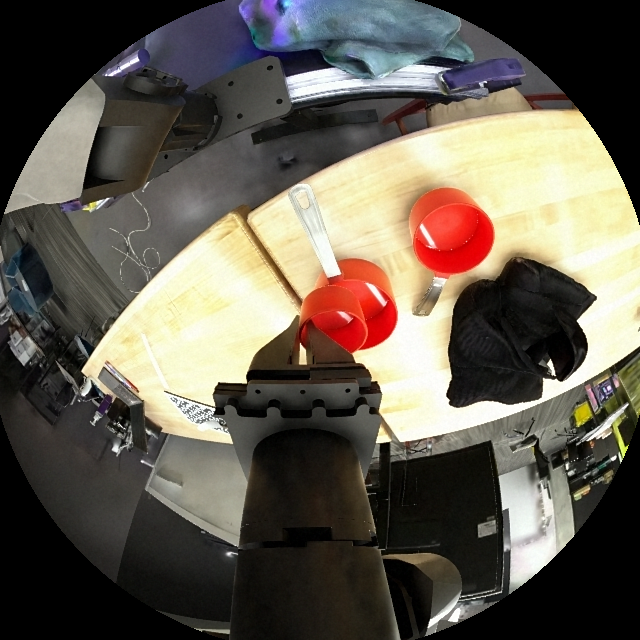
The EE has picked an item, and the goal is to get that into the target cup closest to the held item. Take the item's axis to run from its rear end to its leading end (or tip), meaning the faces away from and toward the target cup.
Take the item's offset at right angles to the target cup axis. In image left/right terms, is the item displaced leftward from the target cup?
Yes

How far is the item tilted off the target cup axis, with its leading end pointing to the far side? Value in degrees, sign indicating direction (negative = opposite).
0

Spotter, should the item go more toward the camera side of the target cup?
No

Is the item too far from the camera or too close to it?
Too close to the camera, by 17.6 mm.

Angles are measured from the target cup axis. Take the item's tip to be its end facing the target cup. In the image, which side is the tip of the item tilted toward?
Left
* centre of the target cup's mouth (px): (352, 319)
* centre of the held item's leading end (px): (330, 308)
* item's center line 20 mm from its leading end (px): (332, 323)
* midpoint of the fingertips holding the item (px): (303, 321)
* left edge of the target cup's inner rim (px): (308, 315)
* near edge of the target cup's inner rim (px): (357, 281)
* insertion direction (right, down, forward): [0.14, -0.64, 0.76]
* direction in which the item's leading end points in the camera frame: [-0.03, -0.65, 0.76]
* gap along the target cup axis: 9.1 mm
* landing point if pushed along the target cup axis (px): (331, 302)
